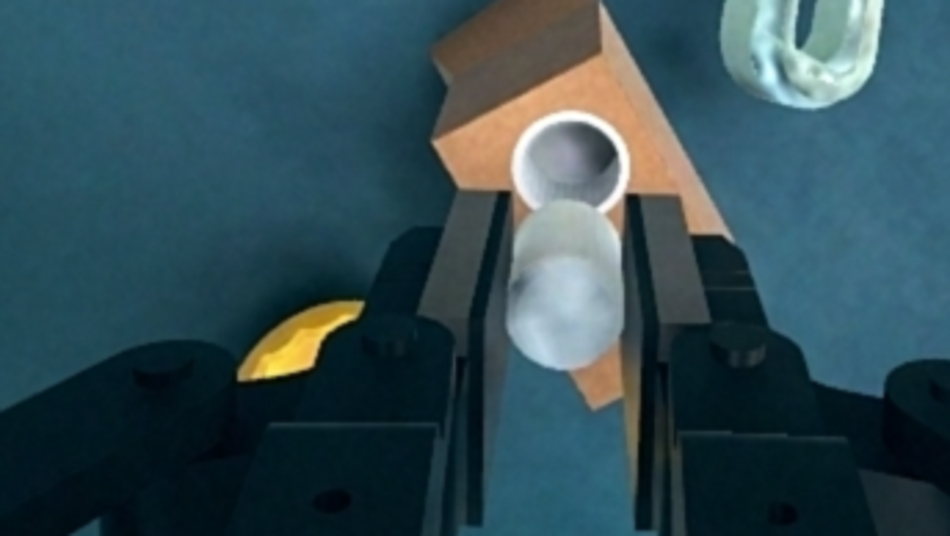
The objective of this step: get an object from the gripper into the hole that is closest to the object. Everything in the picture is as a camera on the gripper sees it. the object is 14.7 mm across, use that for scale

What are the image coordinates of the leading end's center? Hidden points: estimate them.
(566, 248)
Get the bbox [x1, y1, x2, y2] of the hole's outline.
[521, 120, 620, 213]
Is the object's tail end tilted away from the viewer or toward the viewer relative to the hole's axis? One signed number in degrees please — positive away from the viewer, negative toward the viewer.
-3.1
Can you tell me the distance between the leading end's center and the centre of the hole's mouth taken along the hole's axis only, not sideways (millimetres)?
26 mm
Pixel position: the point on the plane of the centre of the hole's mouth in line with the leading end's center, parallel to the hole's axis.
(569, 177)
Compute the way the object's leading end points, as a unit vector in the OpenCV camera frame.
[0.00, -0.15, 0.99]
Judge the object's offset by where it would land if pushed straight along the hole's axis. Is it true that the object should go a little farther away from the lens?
No
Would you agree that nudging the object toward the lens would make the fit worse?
No
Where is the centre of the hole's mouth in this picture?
(570, 167)
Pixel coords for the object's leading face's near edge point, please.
(568, 196)
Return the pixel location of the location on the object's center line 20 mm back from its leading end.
(564, 311)
